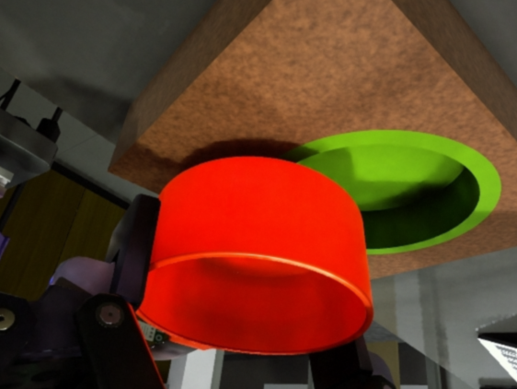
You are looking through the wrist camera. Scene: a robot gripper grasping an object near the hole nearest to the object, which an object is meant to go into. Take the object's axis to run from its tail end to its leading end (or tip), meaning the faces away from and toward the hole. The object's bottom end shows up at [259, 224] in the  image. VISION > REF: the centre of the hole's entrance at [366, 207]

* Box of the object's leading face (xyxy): [159, 153, 360, 272]
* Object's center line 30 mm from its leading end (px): [250, 304]
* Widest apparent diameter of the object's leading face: 201 px
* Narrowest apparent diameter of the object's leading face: 118 px
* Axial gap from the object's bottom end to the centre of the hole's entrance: 14.9 mm
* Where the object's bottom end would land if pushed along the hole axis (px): [263, 188]
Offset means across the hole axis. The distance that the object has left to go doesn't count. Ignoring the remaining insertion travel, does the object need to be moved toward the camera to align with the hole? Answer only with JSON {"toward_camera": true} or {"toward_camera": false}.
{"toward_camera": false}
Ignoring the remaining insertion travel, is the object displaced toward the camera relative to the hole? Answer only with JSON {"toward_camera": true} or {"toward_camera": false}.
{"toward_camera": true}
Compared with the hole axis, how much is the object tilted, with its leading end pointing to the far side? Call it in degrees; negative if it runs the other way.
+8
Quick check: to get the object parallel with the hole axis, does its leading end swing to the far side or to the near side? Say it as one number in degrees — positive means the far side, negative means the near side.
-8
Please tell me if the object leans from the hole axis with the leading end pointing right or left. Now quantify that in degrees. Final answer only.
Left, 1 degree
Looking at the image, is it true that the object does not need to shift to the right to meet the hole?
No
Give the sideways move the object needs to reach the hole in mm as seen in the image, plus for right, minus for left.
+38.4 mm
